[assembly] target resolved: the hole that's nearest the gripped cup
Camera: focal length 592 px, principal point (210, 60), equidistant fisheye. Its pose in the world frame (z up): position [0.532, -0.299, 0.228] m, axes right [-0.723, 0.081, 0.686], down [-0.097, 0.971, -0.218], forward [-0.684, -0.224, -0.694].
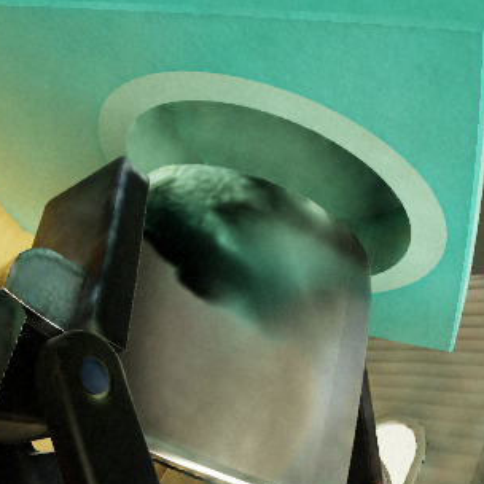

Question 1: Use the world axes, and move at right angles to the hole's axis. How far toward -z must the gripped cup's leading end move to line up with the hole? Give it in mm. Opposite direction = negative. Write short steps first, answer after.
Move to the right ≈ -0.6 mm, along [-0.57, 0.48, 0.66]
Move further from the camera ≈ -9.7 mm, along [-0.51, 0.43, -0.75]
z: -0.6 × 0.66 + -9.7 × -0.75 = 6.9 mm
Final answer: -6.9
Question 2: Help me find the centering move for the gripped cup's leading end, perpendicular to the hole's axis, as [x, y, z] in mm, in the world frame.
[5.3, -4.5, 6.8]
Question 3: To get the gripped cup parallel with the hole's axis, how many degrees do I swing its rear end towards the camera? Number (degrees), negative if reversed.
0
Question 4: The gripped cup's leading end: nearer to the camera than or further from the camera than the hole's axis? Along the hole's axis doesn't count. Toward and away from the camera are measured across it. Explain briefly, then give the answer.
Leading end at (251, 234), hole at (261, 205)
Gap along the axis ≈ 2.9 mm
Pushed straight in, it lands at (256, 223)
Its miss has a component of 19.0 px further from the camera
Scale that way ≈ 1.96 px/mm
Offset = 19.0 / 1.96 = 9.7 mm
Final answer: further
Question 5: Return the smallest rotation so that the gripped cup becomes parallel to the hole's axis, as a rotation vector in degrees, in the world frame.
[-1, 0, -1]
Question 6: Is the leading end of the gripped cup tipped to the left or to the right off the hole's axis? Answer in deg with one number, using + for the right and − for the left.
-1
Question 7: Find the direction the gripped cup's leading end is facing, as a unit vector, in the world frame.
[-0.63, -0.78, -0.01]
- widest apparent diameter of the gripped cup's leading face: 244 px
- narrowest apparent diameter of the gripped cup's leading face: 102 px
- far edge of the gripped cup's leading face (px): (233, 272)
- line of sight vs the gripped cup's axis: 66°
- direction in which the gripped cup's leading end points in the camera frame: [0.38, -0.69, 0.61]
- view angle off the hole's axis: 62°
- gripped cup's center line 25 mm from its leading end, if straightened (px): (207, 328)
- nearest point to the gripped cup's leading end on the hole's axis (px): (256, 216)
